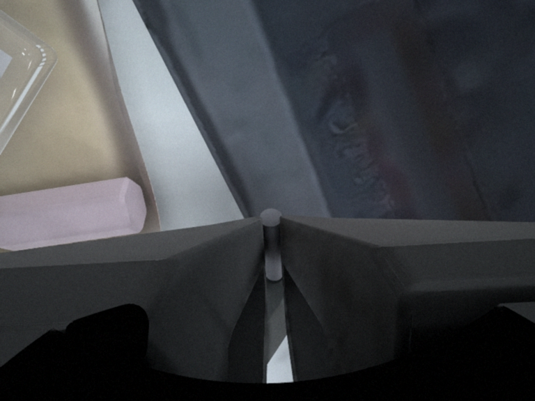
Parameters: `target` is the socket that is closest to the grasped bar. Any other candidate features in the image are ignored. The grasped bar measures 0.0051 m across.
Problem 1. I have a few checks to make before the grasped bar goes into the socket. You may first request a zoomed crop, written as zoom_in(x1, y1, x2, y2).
zoom_in(200, 200, 320, 320)
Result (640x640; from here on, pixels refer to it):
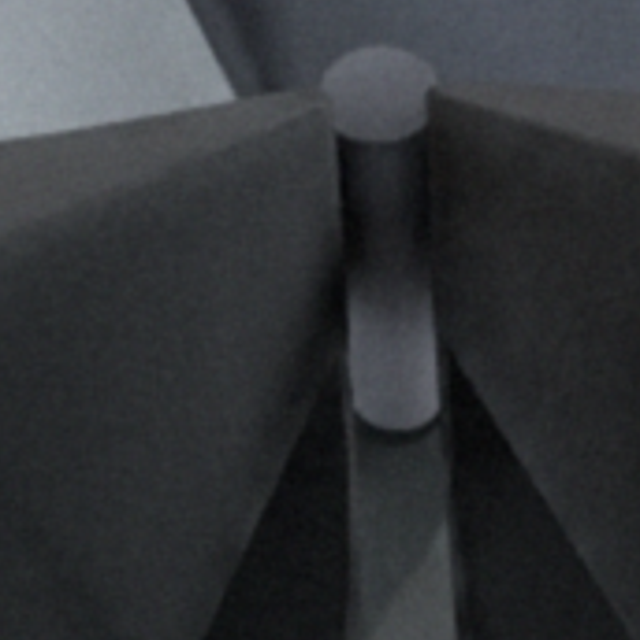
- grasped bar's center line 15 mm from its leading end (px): [387, 236]
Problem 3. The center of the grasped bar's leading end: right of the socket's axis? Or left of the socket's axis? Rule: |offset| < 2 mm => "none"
none
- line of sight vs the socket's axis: 26.3°
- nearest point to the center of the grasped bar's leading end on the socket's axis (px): [389, 357]
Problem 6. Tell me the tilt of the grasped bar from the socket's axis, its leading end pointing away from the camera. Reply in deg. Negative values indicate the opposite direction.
-0.8
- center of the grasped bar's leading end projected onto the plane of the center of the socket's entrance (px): [402, 426]
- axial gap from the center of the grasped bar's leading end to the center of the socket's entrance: 5 mm
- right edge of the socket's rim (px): [447, 392]
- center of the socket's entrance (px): [393, 398]
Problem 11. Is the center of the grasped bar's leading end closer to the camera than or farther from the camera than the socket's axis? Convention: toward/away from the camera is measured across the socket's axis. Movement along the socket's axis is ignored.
closer
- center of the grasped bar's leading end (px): [398, 386]
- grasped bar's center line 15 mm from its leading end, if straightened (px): [384, 240]
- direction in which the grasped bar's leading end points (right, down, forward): [0.05, 0.61, 0.79]
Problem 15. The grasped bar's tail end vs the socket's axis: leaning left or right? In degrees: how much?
0.7° right
